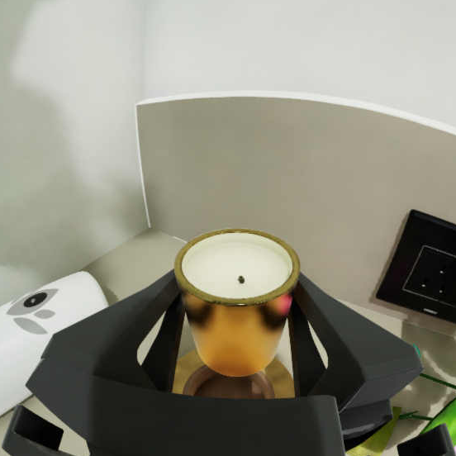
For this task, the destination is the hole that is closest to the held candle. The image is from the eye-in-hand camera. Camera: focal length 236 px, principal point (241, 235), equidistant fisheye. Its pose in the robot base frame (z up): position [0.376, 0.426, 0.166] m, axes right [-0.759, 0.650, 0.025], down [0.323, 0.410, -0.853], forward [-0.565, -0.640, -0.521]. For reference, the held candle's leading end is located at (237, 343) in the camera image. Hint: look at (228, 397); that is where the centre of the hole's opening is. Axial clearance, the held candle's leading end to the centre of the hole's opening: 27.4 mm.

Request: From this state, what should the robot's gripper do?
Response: Shift the held candle 5.4 mm to the left and 25.0 mm toward the viewer. Then slide it straight in.
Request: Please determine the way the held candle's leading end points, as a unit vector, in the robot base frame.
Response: [0.00, 0.02, -1.00]
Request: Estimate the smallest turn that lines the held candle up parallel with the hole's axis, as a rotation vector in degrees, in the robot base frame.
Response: [-1, 0, 0]
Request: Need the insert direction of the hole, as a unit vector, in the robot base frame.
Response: [0.00, 0.00, -1.00]
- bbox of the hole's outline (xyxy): [187, 363, 269, 435]
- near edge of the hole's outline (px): (228, 435)
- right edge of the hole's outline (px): (269, 396)
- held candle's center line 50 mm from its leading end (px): (237, 280)
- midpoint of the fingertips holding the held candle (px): (237, 275)
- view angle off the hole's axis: 19°
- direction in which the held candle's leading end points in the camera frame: [-0.01, 0.86, 0.51]
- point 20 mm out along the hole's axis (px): (227, 386)
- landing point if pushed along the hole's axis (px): (236, 364)
